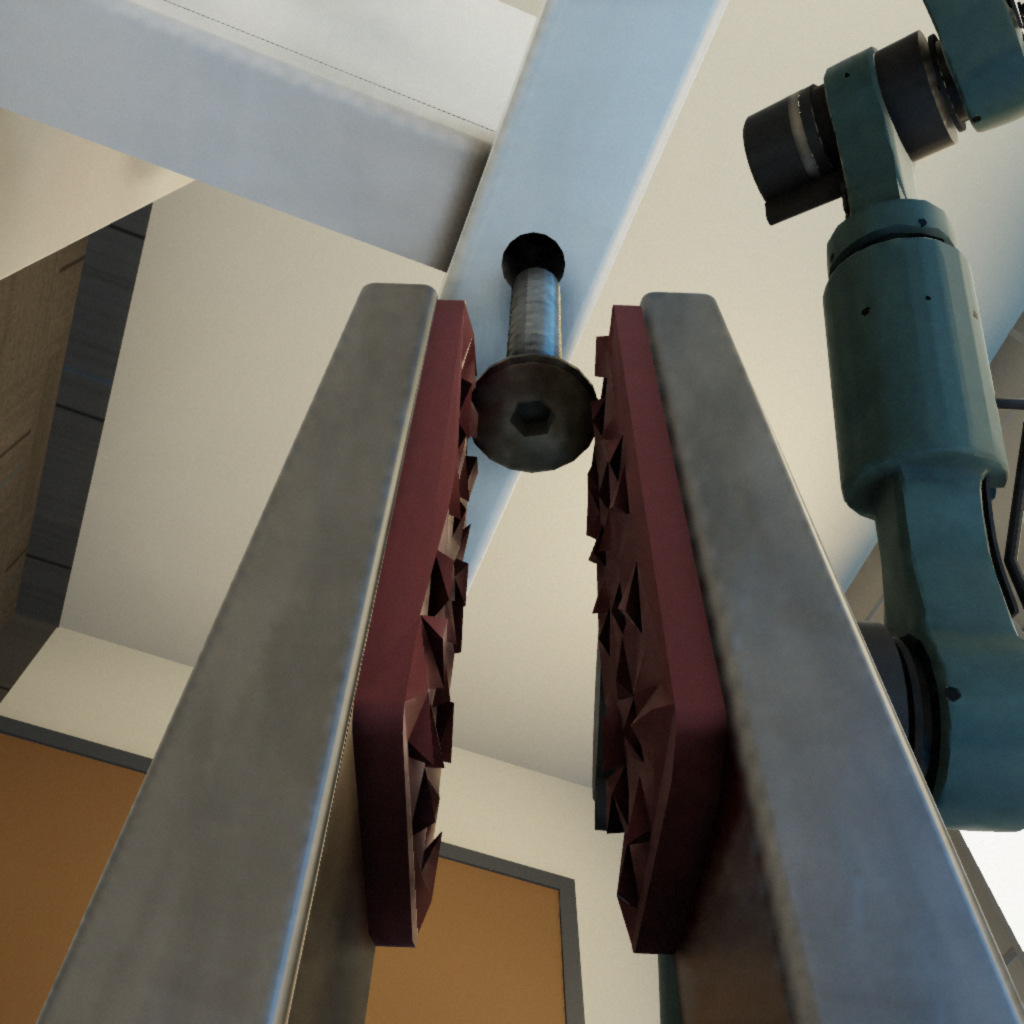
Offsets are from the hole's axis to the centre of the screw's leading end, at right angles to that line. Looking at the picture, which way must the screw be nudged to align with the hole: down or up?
Up
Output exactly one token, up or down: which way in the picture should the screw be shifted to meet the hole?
up
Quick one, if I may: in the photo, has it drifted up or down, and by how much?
Down, 1.5 mm
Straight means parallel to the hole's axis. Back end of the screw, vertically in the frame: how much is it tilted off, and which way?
6°, down
